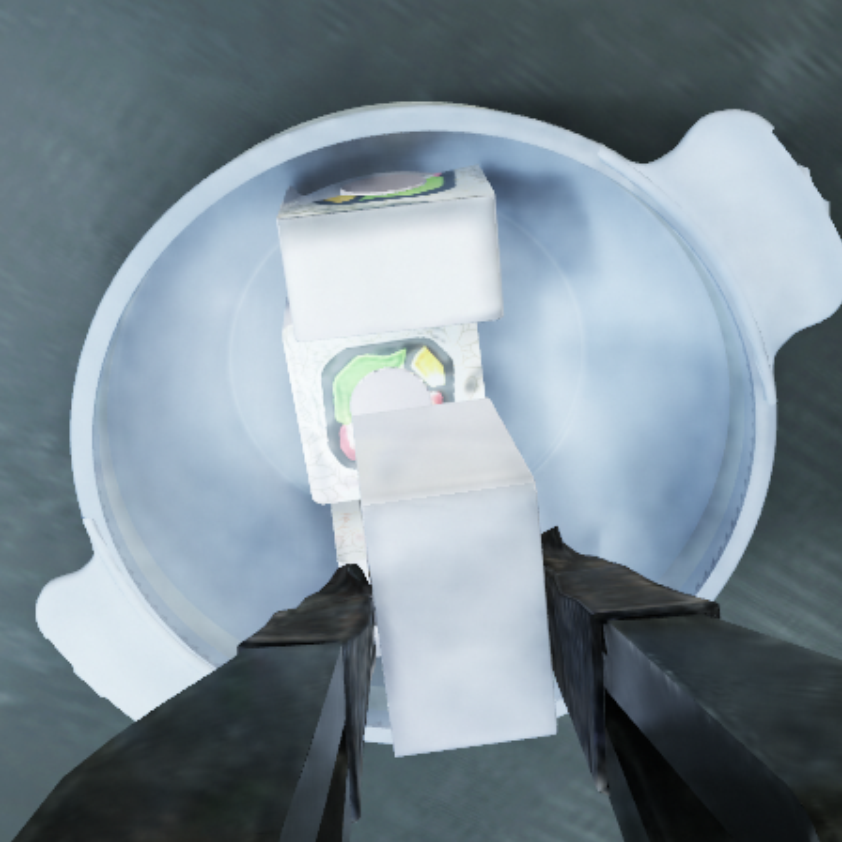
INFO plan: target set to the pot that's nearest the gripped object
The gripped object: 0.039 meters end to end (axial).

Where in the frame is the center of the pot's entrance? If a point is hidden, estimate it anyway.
(426, 462)
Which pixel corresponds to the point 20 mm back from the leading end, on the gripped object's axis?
(446, 563)
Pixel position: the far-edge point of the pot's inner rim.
(477, 727)
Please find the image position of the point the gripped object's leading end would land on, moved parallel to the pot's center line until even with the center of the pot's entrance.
(425, 479)
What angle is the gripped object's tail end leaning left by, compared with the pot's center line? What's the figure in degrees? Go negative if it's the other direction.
-2
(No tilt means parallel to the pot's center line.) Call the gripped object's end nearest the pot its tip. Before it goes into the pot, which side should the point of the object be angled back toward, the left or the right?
It should be angled back toward the right.
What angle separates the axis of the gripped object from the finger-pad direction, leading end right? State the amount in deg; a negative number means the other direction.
-2
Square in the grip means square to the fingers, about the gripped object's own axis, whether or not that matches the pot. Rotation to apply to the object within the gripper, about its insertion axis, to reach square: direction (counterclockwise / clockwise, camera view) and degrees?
clockwise, 3°
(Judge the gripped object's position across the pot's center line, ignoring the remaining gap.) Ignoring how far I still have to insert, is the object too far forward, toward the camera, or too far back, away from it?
It's too far back.
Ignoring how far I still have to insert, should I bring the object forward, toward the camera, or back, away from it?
I should bring it forward.
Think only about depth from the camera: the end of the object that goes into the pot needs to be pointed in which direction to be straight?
Toward the camera
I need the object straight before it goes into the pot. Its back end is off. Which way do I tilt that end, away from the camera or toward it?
Away from the camera.
